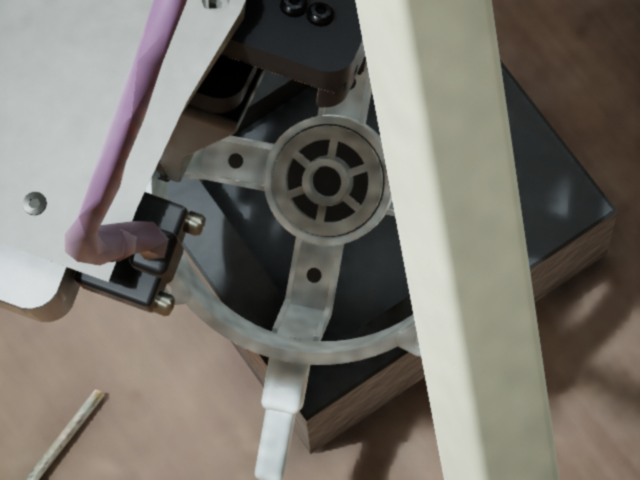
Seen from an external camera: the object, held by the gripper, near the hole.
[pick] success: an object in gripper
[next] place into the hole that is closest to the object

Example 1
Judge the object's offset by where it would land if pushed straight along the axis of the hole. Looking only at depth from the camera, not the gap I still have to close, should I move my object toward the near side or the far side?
Toward the far side.

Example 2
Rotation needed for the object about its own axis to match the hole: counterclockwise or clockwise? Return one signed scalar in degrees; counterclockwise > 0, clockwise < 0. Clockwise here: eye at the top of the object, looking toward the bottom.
2

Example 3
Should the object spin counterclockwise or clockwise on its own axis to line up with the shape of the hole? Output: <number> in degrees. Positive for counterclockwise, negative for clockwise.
2

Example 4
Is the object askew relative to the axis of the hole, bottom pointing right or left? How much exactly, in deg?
Right, 8 deg

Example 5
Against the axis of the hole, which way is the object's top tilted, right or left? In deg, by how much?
Left, 8 deg

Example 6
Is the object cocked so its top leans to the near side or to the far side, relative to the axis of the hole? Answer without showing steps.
Near side

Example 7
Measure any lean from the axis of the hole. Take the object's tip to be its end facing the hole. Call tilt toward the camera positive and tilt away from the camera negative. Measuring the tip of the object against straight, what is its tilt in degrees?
-24°
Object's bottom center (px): (332, 178)
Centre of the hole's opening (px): (356, 181)
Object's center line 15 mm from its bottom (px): (323, 182)
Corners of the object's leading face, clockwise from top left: (176, 148), (361, 18), (491, 208), (304, 335)
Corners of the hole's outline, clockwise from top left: (179, 152), (387, 17), (535, 210), (323, 352)
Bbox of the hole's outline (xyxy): [179, 17, 535, 352]
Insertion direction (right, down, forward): [0.03, 0.32, 0.95]
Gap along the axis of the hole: 24.6 mm
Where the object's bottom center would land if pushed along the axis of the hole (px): (334, 210)
